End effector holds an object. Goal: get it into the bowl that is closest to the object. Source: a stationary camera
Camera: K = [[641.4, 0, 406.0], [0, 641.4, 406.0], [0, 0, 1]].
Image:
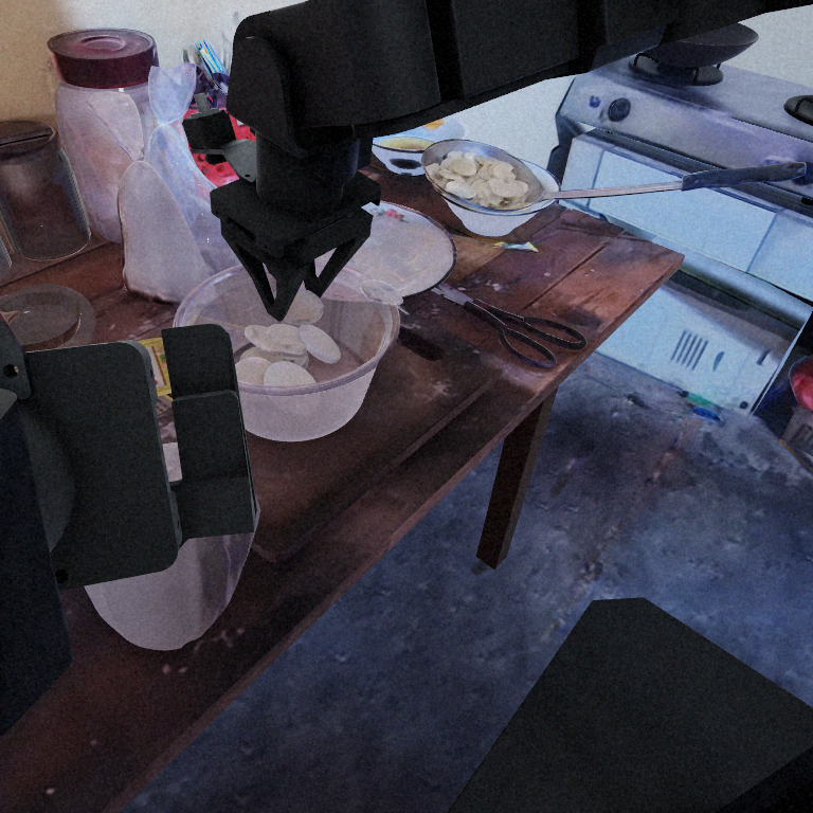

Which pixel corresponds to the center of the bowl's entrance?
(288, 315)
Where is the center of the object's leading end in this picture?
(296, 308)
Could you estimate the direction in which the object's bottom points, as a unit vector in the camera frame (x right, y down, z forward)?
[-0.23, 0.62, 0.75]
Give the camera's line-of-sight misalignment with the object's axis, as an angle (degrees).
47°
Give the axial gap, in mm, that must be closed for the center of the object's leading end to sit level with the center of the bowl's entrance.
12.4 mm
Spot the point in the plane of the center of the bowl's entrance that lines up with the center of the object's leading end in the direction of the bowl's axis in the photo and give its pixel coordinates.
(297, 321)
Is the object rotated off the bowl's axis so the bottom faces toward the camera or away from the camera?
away
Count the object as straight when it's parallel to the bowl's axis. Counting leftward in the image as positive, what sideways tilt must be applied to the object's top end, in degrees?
8°
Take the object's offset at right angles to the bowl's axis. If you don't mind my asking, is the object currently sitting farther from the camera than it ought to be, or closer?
closer
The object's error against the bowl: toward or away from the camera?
Toward
